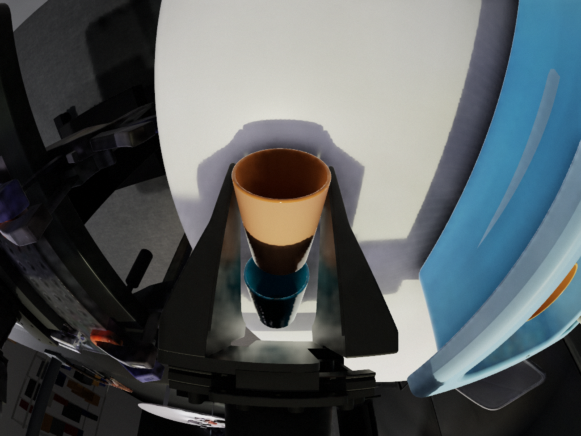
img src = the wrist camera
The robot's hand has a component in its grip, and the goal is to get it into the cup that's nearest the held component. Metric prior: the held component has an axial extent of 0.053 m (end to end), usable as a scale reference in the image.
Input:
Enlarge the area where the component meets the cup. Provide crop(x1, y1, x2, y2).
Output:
crop(180, 140, 400, 360)
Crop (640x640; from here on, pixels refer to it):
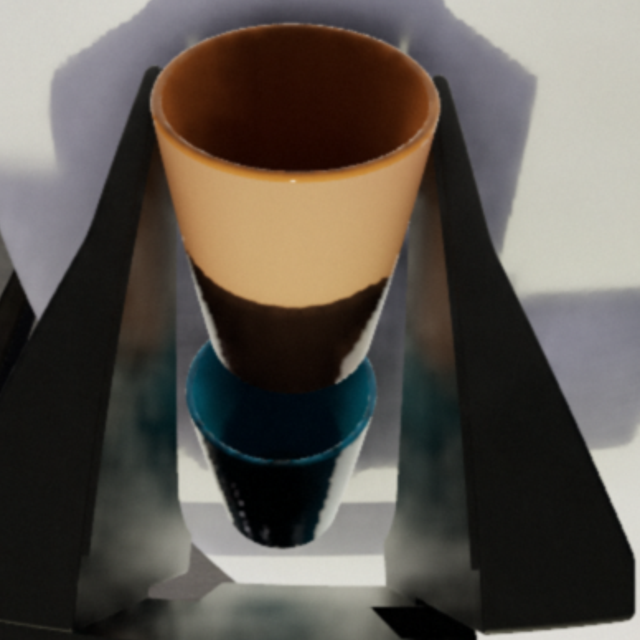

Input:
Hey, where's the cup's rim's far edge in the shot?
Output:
x=281, y=317

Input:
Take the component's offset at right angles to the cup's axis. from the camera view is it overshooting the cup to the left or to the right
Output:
to the right

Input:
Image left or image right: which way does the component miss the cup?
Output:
Image right

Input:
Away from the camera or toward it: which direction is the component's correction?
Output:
Away from the camera.

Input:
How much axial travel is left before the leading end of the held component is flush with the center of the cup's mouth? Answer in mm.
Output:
22 mm

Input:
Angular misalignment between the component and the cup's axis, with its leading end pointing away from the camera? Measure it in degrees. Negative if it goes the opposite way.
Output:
1.3

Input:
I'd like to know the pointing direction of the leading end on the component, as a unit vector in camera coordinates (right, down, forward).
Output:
[-0.04, 0.74, 0.67]

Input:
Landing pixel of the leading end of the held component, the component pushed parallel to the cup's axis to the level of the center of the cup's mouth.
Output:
x=290, y=398

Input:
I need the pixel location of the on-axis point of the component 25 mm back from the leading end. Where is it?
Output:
x=292, y=232

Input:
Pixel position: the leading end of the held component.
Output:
x=291, y=330

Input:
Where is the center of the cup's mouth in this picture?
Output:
x=281, y=383

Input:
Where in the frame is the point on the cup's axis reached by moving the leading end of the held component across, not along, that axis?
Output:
x=280, y=315

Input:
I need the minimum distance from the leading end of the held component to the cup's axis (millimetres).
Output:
4
